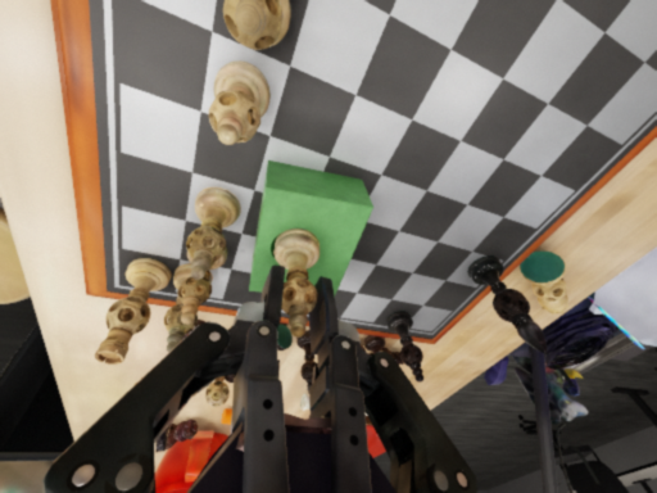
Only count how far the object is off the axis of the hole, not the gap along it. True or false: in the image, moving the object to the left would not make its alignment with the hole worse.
True
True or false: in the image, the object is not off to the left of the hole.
True
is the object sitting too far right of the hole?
yes
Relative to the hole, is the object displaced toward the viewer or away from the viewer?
Toward the viewer
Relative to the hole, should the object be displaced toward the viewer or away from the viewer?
Away from the viewer
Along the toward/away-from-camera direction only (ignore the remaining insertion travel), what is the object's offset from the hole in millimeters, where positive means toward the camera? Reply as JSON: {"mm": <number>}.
{"mm": 3.6}
